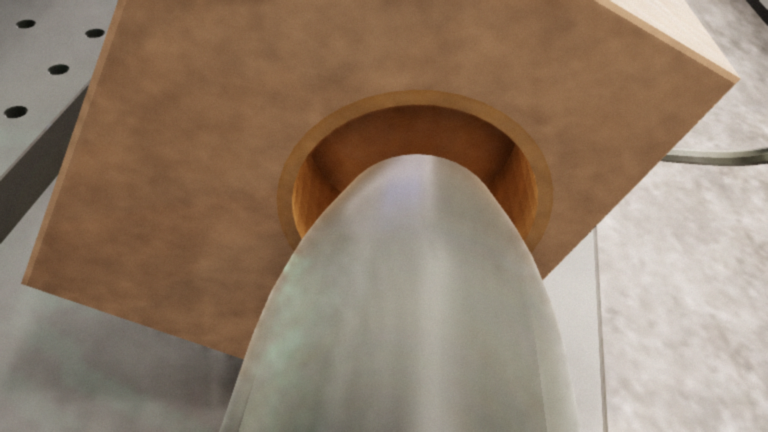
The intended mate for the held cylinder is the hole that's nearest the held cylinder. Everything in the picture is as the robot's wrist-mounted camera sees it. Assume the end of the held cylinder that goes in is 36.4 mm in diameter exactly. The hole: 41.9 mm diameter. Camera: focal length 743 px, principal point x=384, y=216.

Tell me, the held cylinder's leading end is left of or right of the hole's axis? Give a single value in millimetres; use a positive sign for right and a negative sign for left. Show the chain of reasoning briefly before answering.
Leading end at x=418, y=218, hole at x=414, y=210
Gap along the axis ≈ 6.6 mm
Pushed straight in, it lands at x=417, y=192
Its miss has a component of 3.5 px right
Scale that way ≈ 5.9 px/mm
Offset = 3.5 / 5.9 = 0.6 mm
So: +0.6

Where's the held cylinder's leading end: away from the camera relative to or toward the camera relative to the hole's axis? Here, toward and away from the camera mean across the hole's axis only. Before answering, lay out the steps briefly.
Leading end at x=418, y=218, hole at x=414, y=210
Gap along the axis ≈ 6.6 mm
Pushed straight in, it lands at x=417, y=192
Its miss has a component of 17.1 px toward the camera
Scale that way ≈ 4.59 px/mm
Offset = 17.1 / 4.59 = 3.7 mm
So: Toward

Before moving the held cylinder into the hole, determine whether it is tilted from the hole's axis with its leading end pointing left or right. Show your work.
Leading end at x=418, y=218
30 mm back along its center line: x=408, y=348
If it were straight, that would be at x=425, y=367
The difference has a component of 15.4 px left
At about 7.77 px/mm, that's 15.4 / 7.77 = 2.0 mm
Its rear end leans asin(2.0 / 30) = 4° that way, so its leading end points right
So: Right

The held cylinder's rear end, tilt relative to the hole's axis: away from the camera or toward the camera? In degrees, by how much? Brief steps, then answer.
If it were straight, the held cylinder would be seen about 40° from end-on
It's seen about 34° from end-on
Its rear end leans 40 - 34 = 6° toward the camera, so its leading end points away from the camera
So: Toward, 6 degrees

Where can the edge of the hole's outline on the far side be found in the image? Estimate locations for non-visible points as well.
x=418, y=295

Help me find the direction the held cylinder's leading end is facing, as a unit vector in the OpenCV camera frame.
[0.08, -0.55, 0.83]

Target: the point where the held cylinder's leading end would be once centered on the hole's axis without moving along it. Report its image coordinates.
x=415, y=235

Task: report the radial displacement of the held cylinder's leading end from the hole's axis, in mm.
3.8 mm
